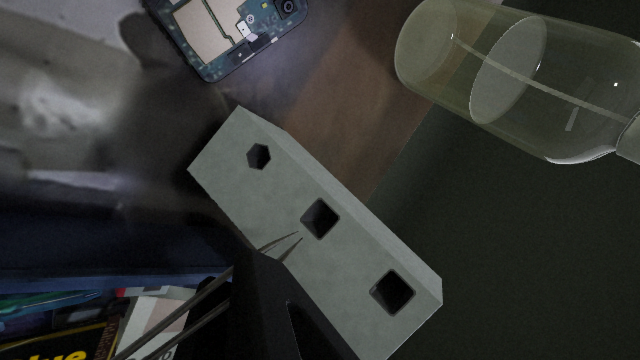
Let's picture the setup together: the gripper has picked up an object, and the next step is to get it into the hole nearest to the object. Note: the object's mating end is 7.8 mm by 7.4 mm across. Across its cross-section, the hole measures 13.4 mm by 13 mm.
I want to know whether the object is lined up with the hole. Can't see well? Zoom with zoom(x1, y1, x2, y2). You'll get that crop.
zoom(240, 160, 360, 280)
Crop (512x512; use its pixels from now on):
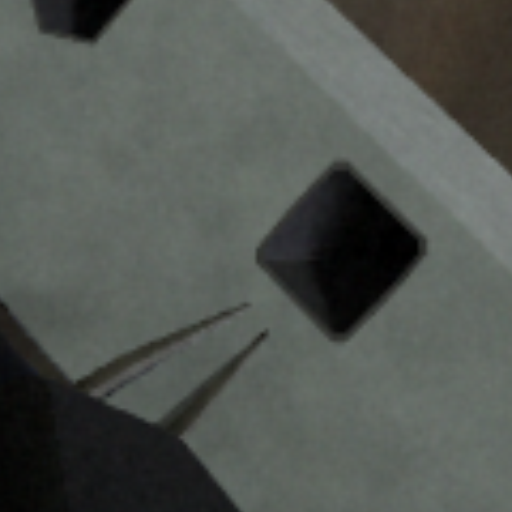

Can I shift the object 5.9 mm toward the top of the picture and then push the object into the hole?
Not yet. Swing the object's back end 8 deg toward the top of the picture and 7 deg away from the viewer, pivoting on its leading end. Roll it 13 deg anticlockwise, as seen from its back end. Then make that move, and push it straight in.

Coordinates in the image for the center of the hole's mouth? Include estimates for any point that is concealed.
(340, 251)

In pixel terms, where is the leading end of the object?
(257, 318)

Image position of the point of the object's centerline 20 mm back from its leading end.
(193, 366)

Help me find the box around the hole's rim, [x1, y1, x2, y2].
[257, 161, 426, 341]

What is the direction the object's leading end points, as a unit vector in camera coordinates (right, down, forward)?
[0.20, -0.03, 0.98]

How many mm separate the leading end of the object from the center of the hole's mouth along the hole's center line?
19.8 mm

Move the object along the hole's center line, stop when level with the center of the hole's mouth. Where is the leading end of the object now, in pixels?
(327, 309)
